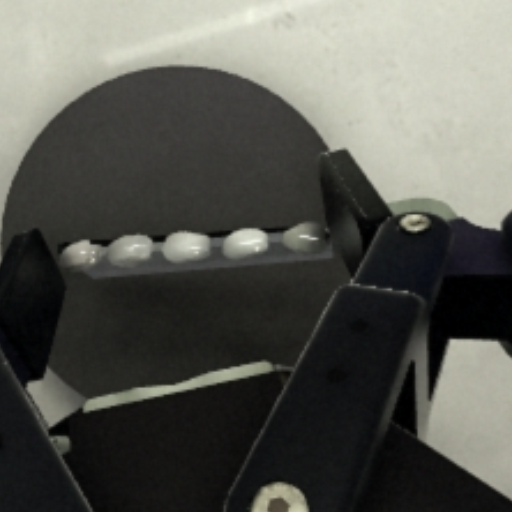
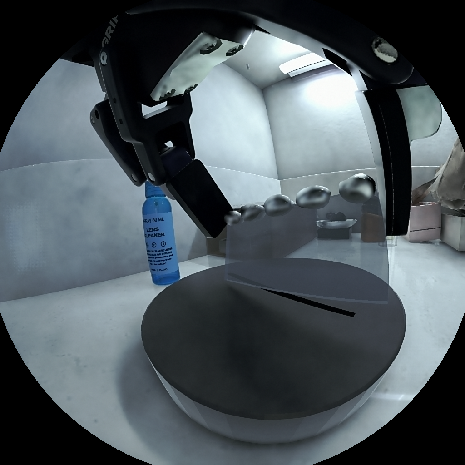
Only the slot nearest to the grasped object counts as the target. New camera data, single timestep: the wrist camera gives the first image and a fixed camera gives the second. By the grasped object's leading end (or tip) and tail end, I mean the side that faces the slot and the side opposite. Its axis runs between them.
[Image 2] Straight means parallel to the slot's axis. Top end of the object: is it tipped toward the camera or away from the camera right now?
away
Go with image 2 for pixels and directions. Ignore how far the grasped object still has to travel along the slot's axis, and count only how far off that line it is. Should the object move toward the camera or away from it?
away
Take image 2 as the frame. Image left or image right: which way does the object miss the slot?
Image right
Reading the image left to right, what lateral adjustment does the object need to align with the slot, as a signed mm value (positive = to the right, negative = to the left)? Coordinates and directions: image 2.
-3.0 mm
